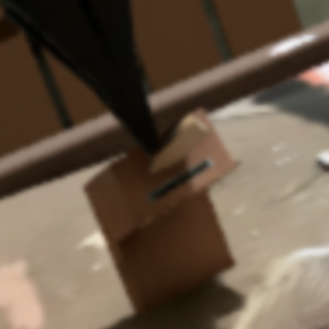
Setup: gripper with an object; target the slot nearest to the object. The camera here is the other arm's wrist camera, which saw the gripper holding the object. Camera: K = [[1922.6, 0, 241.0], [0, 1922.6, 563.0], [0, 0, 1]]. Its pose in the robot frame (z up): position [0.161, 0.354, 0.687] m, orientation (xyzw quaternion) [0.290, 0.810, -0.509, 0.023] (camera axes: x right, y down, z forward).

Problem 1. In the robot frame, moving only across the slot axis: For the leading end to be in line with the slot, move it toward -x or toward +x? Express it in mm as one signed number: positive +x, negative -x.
-0.5

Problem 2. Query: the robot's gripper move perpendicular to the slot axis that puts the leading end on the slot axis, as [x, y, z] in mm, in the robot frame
[-0.5, 2.4, -6.3]
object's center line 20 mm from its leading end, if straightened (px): (186, 151)

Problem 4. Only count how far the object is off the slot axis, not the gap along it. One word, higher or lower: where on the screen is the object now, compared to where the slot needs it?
higher
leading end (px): (171, 162)

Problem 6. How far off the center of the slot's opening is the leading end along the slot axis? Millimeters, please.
Can't tell exactly from this far: probably 0 to 29 mm. A closer look would settle it.

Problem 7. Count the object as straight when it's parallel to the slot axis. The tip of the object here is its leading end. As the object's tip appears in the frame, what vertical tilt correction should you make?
Tip tilted up

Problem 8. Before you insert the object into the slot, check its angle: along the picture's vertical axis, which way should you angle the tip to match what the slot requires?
Up
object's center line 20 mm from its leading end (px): (181, 141)
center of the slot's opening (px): (179, 180)

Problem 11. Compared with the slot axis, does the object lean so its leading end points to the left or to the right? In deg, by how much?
right, 4 deg

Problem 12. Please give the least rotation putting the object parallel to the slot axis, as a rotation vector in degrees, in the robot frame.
[-11, 1, -1]
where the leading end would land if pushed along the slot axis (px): (169, 163)

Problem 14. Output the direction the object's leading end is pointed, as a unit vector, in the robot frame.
[0.02, -0.84, -0.54]

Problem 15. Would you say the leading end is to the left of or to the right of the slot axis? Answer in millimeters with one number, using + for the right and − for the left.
-3.7

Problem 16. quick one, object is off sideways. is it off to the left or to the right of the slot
to the left
